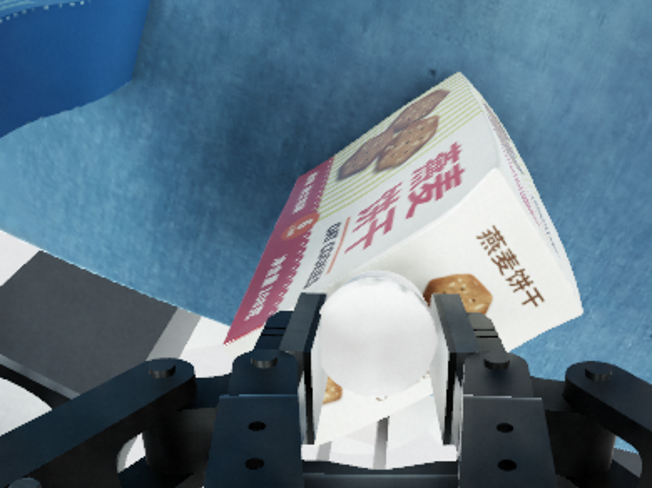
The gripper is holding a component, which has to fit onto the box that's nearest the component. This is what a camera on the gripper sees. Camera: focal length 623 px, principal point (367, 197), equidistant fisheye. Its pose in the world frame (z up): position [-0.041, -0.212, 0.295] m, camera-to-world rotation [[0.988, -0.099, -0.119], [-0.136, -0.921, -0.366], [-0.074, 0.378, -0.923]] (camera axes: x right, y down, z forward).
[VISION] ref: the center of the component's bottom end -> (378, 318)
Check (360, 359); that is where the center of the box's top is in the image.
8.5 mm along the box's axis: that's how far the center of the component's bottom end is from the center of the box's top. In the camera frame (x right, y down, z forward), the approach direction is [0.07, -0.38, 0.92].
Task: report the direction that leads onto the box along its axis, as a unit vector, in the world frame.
[0.00, 0.00, -1.00]
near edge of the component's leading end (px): (385, 270)
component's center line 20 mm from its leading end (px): (375, 339)
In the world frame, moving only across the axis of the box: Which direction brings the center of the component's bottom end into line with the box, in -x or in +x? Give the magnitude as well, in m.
-x, 0.0084 m
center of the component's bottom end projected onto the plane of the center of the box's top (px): (380, 301)
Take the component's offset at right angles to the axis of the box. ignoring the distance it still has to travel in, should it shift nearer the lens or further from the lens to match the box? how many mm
further from the lens, 20.6 mm
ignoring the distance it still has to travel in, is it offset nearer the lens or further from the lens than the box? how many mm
nearer the lens, 20.6 mm
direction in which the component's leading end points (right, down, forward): [0.06, -0.05, 1.00]
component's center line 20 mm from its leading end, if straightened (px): (373, 365)
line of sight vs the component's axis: 14.2°
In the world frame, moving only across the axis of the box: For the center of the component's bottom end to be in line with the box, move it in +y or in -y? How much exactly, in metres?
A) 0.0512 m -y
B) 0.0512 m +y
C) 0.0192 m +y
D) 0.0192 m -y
D
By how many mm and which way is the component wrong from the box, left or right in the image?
3.6 mm right
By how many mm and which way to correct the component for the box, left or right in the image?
3.6 mm left
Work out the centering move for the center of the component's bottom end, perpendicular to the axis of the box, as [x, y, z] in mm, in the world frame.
[-8.4, -19.2, 0.0]
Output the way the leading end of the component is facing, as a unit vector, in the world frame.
[-0.06, -0.33, -0.94]
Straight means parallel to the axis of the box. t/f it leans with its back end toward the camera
true
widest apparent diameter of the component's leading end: 99 px
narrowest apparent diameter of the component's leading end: 95 px
